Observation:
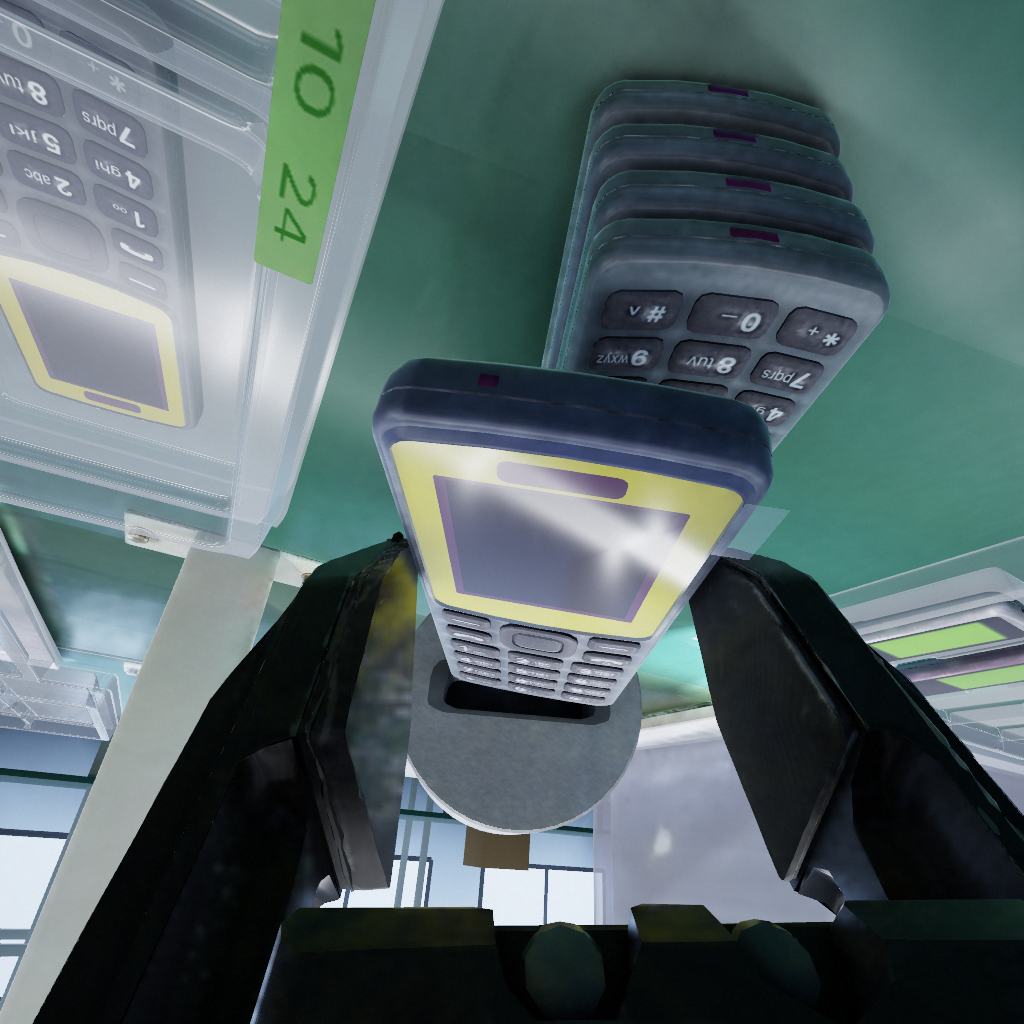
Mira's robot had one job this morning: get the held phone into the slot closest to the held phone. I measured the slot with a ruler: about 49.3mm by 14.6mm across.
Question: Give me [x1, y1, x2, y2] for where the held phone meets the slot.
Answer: [280, 340, 850, 910]
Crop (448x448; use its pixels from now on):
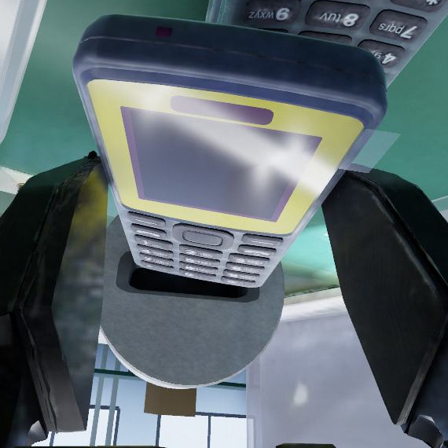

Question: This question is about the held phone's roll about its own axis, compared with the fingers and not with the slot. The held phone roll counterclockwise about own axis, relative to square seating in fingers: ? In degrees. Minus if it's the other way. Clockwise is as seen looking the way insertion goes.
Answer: -10.8

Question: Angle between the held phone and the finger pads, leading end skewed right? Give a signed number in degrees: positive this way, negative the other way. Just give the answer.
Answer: 0.1

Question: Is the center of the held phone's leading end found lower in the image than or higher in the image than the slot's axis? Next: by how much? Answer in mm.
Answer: 0 mm

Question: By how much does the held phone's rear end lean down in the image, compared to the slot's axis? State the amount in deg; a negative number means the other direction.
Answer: -0.4

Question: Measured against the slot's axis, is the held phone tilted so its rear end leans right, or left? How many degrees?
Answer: Left, 4.8°

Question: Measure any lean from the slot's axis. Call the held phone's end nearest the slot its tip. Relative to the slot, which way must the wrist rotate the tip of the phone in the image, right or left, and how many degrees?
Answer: Left, 4.8 degrees

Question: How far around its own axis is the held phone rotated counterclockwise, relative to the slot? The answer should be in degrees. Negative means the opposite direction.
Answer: -6.5

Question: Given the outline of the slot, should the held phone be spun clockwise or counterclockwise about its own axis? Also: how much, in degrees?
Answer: Counterclockwise, 6.5°

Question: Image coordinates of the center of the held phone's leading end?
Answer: (198, 265)

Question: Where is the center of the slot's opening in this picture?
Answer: (189, 275)

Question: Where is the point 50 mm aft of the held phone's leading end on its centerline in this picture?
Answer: (205, 221)

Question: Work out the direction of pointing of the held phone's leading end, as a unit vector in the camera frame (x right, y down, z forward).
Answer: [-0.01, 0.51, 0.86]

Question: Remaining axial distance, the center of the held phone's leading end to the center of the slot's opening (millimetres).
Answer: Unclear when looking along the axis: probably 0 to 20 mm. A side view would settle it.

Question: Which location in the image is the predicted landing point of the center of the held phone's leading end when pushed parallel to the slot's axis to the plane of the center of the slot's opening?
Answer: (193, 276)
